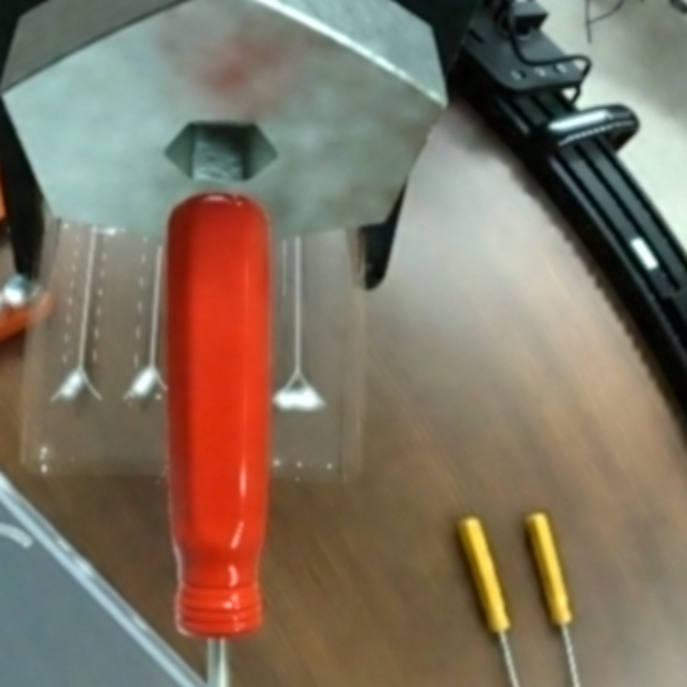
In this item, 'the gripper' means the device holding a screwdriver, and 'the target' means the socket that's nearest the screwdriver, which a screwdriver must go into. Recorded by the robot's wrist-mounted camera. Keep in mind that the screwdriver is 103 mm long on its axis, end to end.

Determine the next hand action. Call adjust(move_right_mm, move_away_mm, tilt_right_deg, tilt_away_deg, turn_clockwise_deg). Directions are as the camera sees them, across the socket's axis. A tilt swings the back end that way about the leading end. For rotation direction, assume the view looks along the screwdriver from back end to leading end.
adjust(0.2, 2.8, -1, -13, 0)

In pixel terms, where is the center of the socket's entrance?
(221, 152)

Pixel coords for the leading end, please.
(218, 200)

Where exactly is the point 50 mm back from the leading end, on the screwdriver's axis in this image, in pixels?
(217, 609)

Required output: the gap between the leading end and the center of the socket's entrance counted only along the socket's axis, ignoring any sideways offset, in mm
10 mm

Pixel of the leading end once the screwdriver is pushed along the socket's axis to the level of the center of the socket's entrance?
(220, 139)

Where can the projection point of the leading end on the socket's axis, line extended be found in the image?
(219, 212)
